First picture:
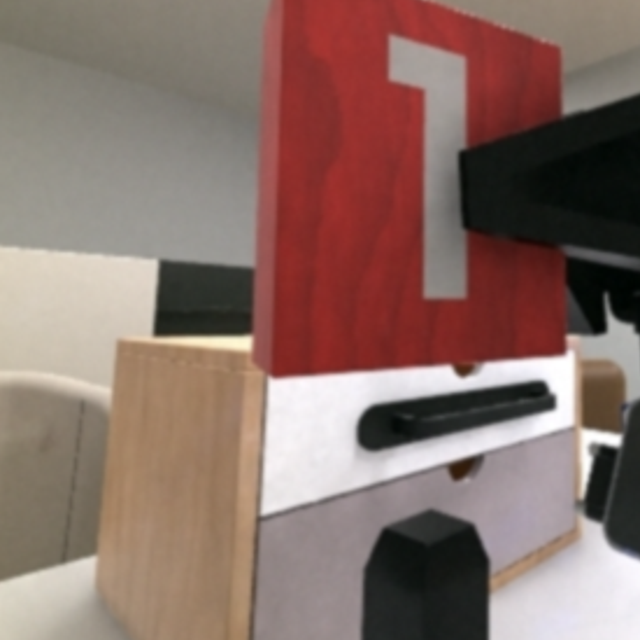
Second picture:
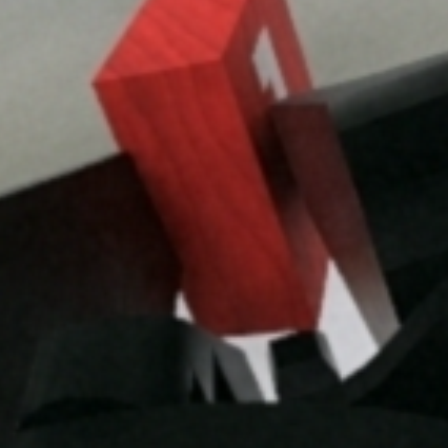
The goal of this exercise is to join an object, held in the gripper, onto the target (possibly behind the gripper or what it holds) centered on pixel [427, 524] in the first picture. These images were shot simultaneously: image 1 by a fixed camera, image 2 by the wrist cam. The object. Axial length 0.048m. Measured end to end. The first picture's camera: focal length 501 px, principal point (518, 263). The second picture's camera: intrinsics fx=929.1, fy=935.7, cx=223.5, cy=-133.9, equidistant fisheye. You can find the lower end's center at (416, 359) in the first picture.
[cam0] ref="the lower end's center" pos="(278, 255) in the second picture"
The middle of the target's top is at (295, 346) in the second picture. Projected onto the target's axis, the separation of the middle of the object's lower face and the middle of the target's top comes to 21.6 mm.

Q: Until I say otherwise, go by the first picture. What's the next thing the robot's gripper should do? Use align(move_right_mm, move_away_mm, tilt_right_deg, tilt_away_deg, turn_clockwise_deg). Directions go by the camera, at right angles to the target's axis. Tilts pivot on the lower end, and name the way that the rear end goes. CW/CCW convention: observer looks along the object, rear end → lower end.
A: align(2.0, -2.0, 1, 1, -13)
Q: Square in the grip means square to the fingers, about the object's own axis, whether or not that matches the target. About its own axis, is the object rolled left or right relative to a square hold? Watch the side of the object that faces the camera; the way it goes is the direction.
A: left
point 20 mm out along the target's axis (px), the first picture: (431, 372)
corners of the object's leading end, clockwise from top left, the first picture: (251, 364), (501, 348), (568, 356), (271, 379)
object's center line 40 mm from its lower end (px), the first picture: (418, 88)
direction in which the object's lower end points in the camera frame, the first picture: [0.01, 1.00, -0.09]
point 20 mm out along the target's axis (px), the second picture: (265, 268)
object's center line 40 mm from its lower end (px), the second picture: (205, 53)
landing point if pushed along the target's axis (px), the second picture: (310, 341)
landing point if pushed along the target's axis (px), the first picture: (412, 519)
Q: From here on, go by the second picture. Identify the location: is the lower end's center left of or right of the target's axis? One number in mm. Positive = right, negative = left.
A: +2.9
